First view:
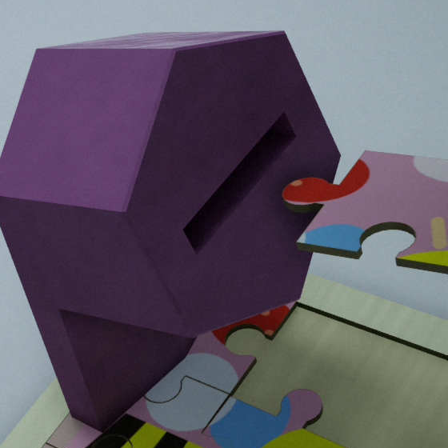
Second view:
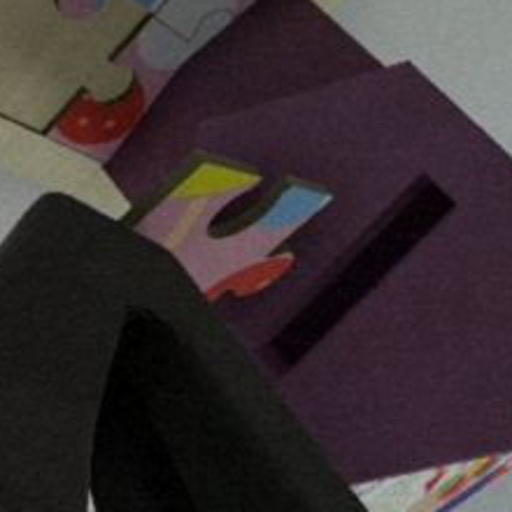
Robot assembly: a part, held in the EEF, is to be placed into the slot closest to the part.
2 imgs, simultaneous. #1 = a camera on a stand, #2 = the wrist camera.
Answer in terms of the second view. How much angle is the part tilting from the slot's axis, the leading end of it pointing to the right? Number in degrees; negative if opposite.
13
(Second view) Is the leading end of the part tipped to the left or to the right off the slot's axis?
right
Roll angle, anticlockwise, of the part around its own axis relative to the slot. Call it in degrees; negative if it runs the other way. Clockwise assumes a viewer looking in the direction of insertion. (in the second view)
-7
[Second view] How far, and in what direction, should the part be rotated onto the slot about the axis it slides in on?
7 degrees counterclockwise
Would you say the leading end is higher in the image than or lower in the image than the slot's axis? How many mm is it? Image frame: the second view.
1.1 mm higher
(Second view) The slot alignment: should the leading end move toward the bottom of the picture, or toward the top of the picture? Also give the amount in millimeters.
1.1 mm down
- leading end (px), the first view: (284, 192)
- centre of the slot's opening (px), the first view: (241, 181)
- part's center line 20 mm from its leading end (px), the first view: (387, 205)
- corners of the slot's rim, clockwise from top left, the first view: (284, 111), (296, 136), (196, 255), (182, 229)
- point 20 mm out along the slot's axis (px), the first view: (329, 190)
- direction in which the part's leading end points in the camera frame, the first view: [-0.80, -0.11, 0.59]
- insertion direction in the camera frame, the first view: [-0.65, -0.07, 0.76]
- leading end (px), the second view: (276, 270)
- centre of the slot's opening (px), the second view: (348, 278)
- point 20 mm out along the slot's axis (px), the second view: (319, 278)
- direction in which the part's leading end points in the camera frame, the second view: [0.45, 0.10, 0.89]
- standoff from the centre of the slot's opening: 3.0 mm
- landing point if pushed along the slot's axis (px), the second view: (282, 270)
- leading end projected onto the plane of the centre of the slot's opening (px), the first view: (272, 190)
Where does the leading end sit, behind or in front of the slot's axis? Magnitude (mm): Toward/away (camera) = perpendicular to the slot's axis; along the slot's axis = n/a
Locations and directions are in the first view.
9.0 mm behind
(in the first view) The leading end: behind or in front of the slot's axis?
behind
